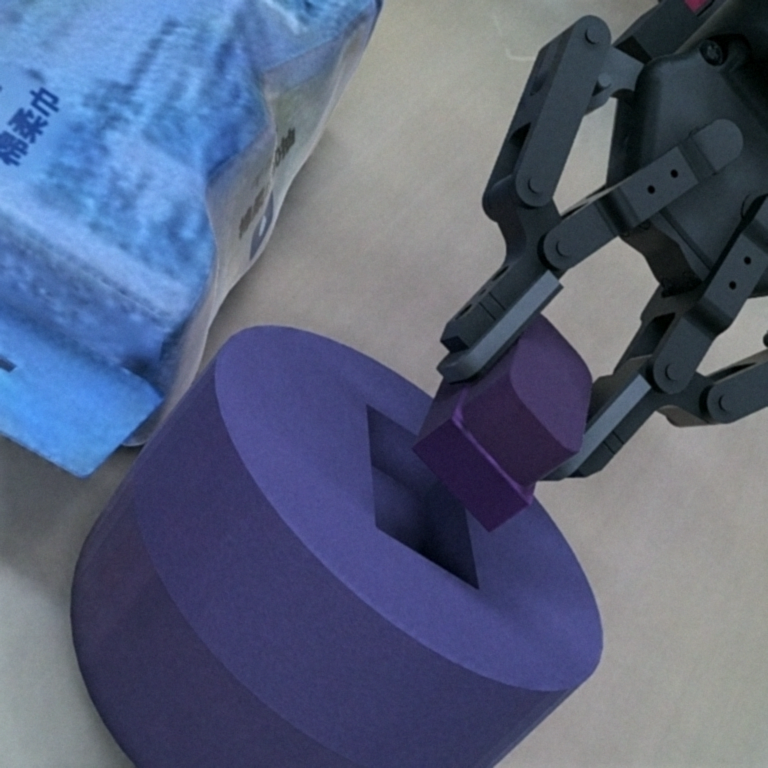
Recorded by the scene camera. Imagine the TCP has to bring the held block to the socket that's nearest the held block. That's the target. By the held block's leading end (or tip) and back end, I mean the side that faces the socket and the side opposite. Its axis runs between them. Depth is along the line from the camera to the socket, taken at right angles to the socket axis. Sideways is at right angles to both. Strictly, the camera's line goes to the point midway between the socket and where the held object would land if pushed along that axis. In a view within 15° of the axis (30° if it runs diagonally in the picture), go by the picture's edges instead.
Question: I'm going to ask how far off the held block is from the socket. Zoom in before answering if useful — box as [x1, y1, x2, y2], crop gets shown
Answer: [240, 270, 640, 670]
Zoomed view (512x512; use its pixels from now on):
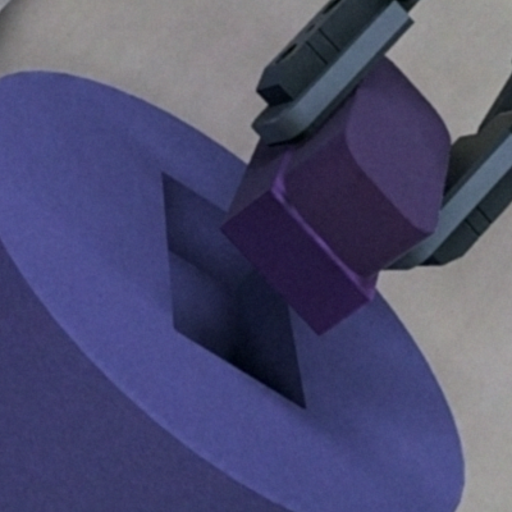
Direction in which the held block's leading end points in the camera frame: [-0.71, 0.57, 0.42]

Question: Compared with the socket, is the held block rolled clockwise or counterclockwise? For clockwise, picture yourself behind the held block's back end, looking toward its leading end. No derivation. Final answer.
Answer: Clockwise

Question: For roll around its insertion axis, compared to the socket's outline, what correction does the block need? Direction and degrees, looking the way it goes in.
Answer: Counterclockwise 14°

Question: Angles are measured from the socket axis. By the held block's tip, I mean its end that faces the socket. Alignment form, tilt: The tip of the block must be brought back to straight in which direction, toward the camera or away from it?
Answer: The tip must be brought back 4° toward the camera.
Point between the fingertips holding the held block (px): [349, 176]
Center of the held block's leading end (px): [292, 218]
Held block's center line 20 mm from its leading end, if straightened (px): [350, 154]
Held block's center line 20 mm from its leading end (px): [360, 167]
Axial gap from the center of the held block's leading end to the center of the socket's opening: 23.4 mm
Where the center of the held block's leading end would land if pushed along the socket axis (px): [227, 289]
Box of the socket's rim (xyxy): [161, 170, 306, 411]

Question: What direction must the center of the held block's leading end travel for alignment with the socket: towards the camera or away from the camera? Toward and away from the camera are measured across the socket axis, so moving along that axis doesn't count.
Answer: Away

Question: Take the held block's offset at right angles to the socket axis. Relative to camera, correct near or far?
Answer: Far
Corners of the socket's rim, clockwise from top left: [161, 170], [277, 244], [306, 411], [172, 329]
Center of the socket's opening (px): [229, 283]
